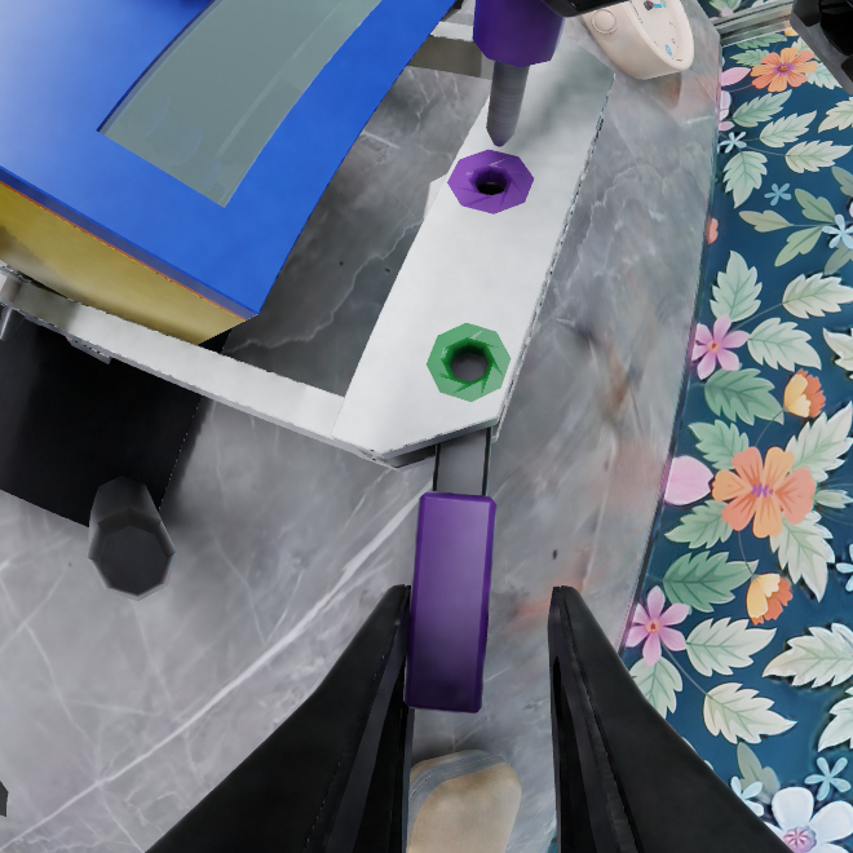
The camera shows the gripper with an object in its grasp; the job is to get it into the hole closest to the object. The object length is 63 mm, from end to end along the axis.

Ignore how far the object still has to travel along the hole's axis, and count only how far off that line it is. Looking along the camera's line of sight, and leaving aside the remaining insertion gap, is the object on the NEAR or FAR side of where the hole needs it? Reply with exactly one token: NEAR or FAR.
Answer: FAR
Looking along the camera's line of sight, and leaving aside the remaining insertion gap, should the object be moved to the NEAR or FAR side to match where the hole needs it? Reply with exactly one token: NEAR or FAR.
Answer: NEAR
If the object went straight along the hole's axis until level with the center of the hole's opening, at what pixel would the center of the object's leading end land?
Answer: [498, 165]
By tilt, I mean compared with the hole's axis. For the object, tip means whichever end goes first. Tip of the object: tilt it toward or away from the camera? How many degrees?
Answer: Toward, 5°
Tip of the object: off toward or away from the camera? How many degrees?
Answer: Away, 5°
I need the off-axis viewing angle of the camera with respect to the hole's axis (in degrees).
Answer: 40°
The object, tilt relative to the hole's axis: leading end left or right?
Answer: left
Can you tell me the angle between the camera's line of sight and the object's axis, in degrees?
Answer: 39°
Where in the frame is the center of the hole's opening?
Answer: [490, 180]
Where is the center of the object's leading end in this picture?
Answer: [498, 142]
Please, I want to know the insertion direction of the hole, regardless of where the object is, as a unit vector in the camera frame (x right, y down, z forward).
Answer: [-0.02, 0.25, 0.97]
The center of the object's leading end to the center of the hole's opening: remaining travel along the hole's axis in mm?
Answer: 7.2 mm
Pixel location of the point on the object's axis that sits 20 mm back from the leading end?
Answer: [510, 74]
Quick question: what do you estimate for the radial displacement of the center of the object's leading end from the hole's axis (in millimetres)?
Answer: 4.5 mm
